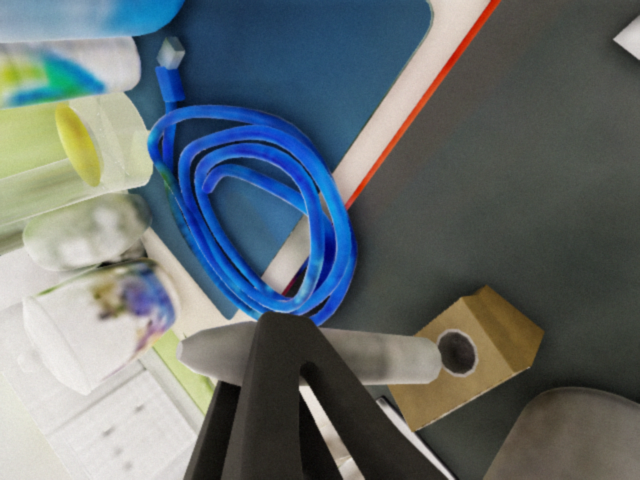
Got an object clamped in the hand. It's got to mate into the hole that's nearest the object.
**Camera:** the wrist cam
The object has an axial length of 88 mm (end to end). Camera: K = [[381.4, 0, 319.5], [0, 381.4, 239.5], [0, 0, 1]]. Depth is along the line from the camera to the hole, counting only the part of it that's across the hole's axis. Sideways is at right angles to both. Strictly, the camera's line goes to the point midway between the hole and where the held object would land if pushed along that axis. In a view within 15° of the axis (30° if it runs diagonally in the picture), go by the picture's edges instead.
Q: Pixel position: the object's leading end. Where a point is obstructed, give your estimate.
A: (426, 360)

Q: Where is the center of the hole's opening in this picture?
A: (455, 352)

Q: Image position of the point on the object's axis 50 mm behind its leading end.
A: (316, 355)

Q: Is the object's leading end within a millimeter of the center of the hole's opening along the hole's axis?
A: no

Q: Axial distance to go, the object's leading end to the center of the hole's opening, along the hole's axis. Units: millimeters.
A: 22.8 mm

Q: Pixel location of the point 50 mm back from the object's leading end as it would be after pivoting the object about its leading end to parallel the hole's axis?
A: (316, 390)

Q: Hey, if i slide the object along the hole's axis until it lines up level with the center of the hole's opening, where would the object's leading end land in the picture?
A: (461, 350)

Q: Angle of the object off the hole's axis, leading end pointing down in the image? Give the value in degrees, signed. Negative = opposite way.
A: +10

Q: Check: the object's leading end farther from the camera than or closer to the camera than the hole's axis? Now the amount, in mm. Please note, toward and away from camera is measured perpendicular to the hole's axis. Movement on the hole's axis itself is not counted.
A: closer, 2.5 mm

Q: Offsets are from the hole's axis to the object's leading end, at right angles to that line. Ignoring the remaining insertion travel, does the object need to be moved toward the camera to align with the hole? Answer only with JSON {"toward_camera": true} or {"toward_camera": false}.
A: {"toward_camera": false}
